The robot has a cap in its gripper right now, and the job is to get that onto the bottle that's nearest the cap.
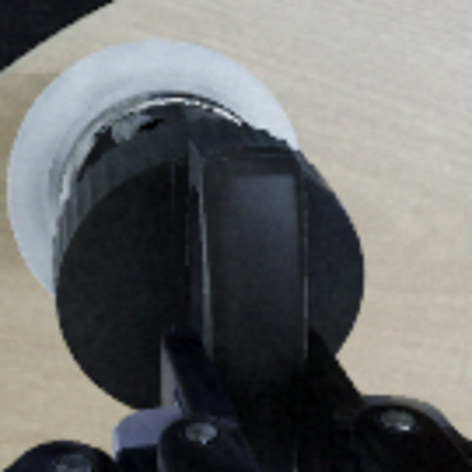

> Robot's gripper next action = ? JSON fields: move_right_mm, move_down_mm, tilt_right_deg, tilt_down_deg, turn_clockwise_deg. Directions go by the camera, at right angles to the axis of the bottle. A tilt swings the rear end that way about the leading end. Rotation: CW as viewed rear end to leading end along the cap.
{"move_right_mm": -2.6, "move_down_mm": -8.1, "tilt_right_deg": -1, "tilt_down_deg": -17, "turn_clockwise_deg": 0}
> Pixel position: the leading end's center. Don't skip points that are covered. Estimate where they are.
[195, 252]
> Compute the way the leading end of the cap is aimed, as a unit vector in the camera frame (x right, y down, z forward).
[-0.06, -0.41, 0.91]
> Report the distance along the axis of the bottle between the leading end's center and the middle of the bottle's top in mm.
Hard to tell from nearly end-on: roughly 0 to 24 mm. A look from the side would help.
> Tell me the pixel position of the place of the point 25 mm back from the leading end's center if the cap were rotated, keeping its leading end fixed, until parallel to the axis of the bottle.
[215, 274]
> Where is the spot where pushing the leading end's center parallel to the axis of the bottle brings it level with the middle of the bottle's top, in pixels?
[183, 238]
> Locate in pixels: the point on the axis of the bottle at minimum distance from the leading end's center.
[185, 219]
